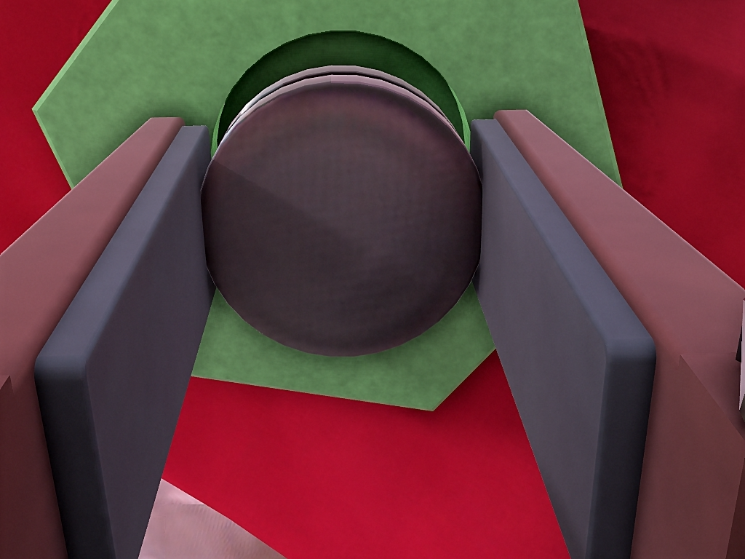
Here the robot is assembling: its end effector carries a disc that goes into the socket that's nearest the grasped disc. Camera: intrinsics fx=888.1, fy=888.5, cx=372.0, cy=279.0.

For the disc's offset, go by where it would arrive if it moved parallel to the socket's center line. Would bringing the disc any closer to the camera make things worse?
No
